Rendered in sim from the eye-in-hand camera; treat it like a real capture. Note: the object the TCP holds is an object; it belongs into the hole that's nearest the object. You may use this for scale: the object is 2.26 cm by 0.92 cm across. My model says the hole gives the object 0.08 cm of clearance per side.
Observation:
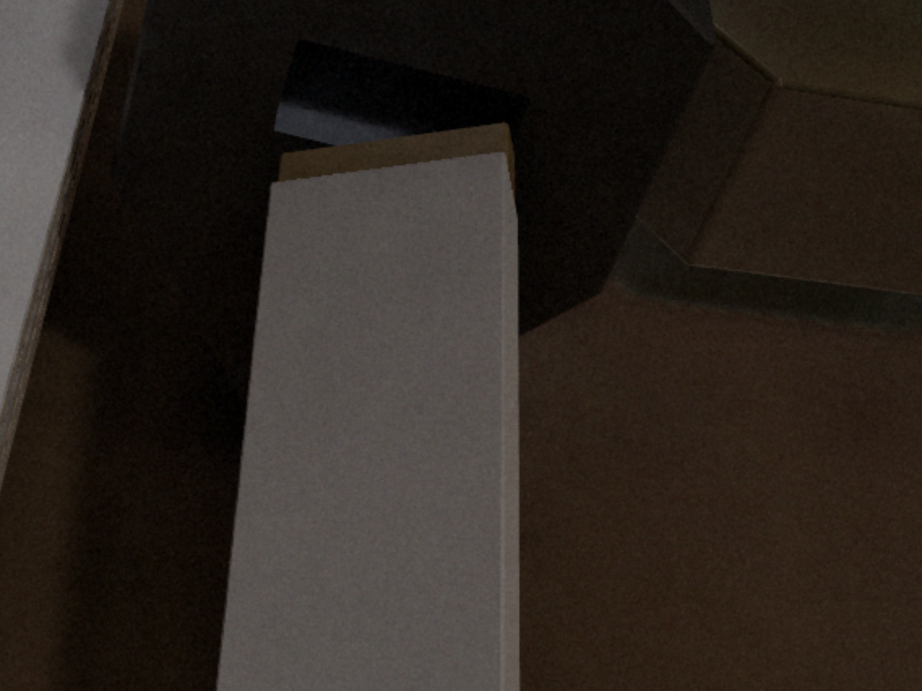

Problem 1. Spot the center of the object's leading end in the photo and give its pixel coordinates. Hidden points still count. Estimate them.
(396, 154)
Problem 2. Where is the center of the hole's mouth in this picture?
(399, 113)
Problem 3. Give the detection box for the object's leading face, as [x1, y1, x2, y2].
[280, 120, 515, 187]
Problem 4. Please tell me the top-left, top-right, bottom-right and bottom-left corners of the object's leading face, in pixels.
(280, 151), (508, 120), (515, 157), (291, 187)
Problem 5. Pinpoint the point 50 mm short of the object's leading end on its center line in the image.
(375, 566)
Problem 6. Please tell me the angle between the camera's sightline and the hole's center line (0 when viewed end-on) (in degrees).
31°
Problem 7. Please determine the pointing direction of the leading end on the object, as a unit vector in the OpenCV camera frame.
[0.09, -0.80, 0.59]
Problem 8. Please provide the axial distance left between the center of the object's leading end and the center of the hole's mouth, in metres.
0.008 m
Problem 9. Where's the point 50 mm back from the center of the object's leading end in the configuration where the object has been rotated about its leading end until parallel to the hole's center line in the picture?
(384, 496)
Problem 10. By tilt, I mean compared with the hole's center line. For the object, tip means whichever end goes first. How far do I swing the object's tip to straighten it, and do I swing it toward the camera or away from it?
10°, away from the camera
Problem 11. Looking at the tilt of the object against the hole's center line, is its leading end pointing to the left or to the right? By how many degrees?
Right, 1°
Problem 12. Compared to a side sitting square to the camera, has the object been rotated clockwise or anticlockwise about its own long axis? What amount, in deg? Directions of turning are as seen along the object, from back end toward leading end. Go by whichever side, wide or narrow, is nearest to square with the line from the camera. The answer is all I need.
Anticlockwise, 13°
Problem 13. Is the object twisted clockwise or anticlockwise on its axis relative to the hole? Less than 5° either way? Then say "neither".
Anticlockwise
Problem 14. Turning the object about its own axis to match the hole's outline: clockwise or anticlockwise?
Clockwise
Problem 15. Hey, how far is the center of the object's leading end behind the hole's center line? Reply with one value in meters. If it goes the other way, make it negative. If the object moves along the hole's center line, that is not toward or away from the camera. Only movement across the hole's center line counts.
0.000
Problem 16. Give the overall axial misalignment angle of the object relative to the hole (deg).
10°
